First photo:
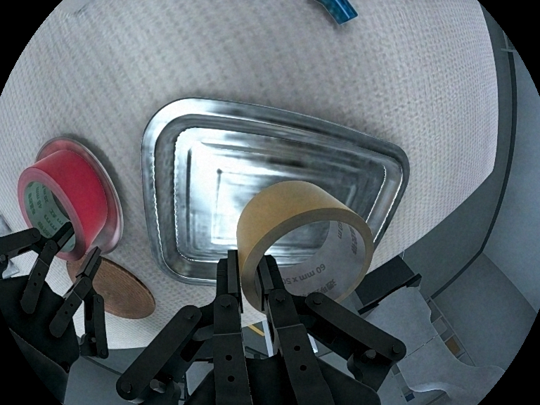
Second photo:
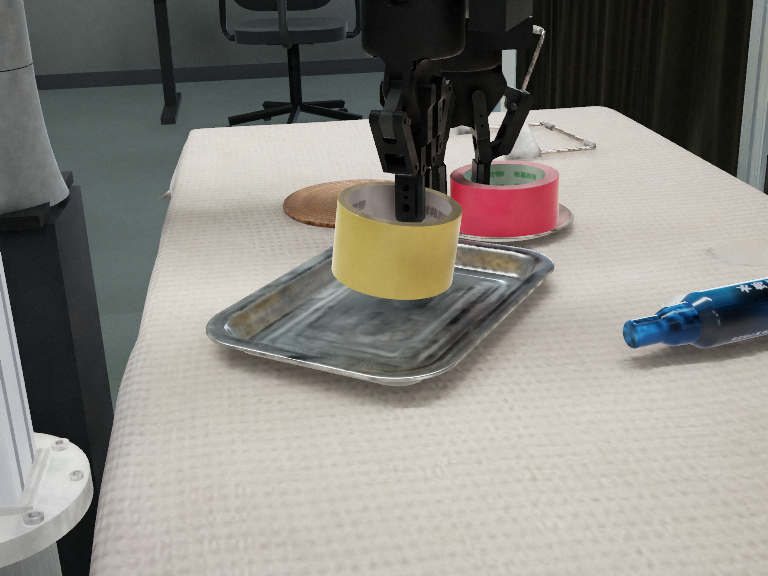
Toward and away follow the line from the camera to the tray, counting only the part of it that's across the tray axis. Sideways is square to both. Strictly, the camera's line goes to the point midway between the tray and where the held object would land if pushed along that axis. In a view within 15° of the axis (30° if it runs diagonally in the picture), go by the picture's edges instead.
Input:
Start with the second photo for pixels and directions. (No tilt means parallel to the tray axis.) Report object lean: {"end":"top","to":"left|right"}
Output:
{"end":"top","to":"right"}
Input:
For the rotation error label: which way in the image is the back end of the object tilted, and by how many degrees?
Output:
Right, 7°
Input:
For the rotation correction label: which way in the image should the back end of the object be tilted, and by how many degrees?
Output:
Left, 7°
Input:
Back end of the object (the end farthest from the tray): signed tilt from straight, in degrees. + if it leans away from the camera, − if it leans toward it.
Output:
-3°
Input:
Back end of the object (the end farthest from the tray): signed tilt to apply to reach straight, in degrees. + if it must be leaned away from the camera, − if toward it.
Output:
3°
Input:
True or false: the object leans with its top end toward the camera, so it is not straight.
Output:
True
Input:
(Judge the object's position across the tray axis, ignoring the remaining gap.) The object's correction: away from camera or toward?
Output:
Toward the camera.
